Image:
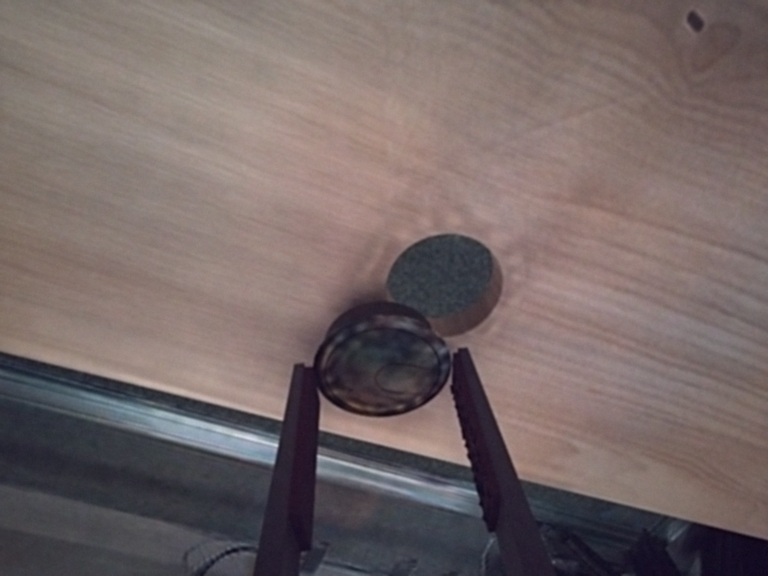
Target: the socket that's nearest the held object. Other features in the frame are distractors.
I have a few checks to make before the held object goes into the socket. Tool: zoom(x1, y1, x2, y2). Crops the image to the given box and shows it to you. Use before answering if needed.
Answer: zoom(240, 140, 590, 490)
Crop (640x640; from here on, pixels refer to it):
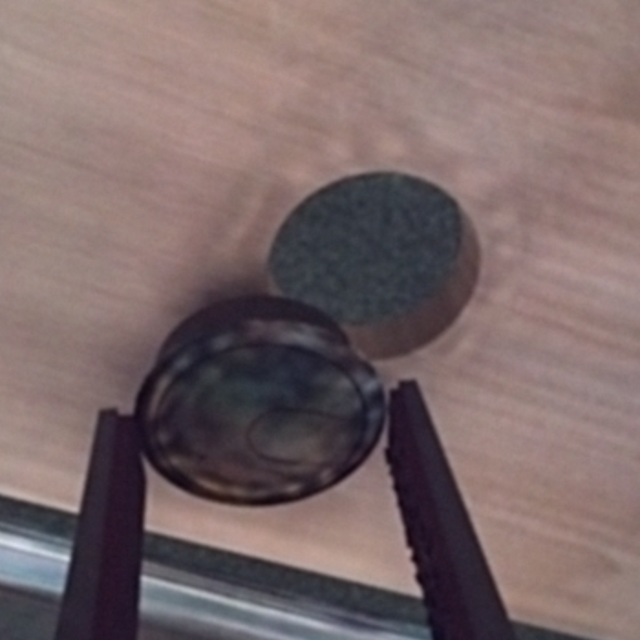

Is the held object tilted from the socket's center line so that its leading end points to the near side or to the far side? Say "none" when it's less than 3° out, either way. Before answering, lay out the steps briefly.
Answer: Leading end at (255, 376)
10 mm back along its center line: (258, 410)
If it were straight, that would be at (257, 406)
The difference has a component of 4.7 px to the far side
At about 4.12 px/mm, that's 4.7 / 4.12 = 1.1 mm
Its tail end leans asin(1.1 / 10) = 6° that way, so its leading end points to the near side
Answer: near side

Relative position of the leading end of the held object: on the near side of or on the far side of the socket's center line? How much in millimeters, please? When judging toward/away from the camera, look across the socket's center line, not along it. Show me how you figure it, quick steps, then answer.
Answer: Leading end at (255, 376), socket at (373, 273)
Gap along the axis ≈ 10.1 mm
Pushed straight in, it lands at (254, 349)
Its miss has a component of 54.5 px to the far side
Scale that way ≈ 4.02 px/mm
Offset = 54.5 / 4.02 = 13.6 mm
Answer: 13.6 mm to the far side
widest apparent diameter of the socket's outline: 215 px
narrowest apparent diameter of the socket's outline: 184 px
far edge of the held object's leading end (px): (273, 447)
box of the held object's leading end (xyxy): [153, 293, 357, 449]
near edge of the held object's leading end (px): (236, 295)
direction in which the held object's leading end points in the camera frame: [-0.06, -0.56, 0.82]
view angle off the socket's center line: 30°
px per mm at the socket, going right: 4.8
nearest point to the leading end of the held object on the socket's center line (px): (381, 297)
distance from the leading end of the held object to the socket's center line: 31.1 mm
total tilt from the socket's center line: 6°
